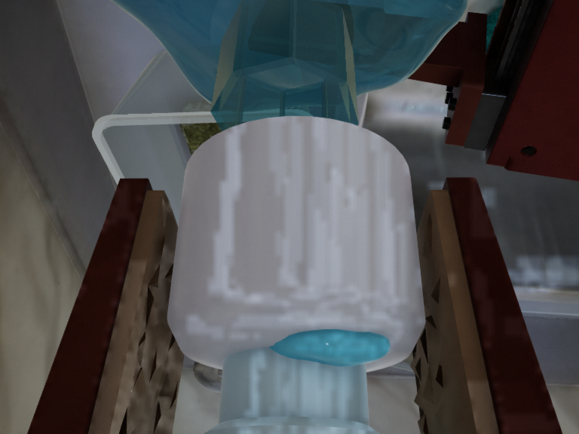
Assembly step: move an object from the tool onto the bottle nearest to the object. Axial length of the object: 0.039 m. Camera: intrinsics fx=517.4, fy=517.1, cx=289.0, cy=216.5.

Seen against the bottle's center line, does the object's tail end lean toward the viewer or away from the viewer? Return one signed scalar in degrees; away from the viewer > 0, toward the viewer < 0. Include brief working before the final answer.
If it were straight, the object would be seen about 51° from end-on
It's seen about 58° from end-on
Its tail end leans 58 - 51 = 7° away from the viewer, so its leading end points toward the viewer
Final answer: 7
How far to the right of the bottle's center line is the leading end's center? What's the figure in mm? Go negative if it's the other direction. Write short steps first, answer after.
Leading end at (297, 188), bottle at (285, 117)
Gap along the axis ≈ 20.8 mm
Pushed straight on, it lands at (298, 88)
Its miss has a component of 12.9 px to the right
Scale that way ≈ 5.95 px/mm
Offset = 12.9 / 5.95 = 2.2 mm
Final answer: 2.2
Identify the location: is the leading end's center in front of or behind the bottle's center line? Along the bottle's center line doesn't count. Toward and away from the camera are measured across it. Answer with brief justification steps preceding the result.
Leading end at (297, 188), bottle at (285, 117)
Gap along the axis ≈ 20.8 mm
Pushed straight on, it lands at (298, 88)
Its miss has a component of 29.6 px toward the viewer
Scale that way ≈ 4.51 px/mm
Offset = 29.6 / 4.51 = 6.6 mm
Final answer: In front
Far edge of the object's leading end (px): (294, 238)
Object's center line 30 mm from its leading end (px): (294, 416)
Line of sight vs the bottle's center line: 44°
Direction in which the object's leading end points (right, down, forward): [0.01, -0.88, 0.48]
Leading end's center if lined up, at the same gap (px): (281, 215)
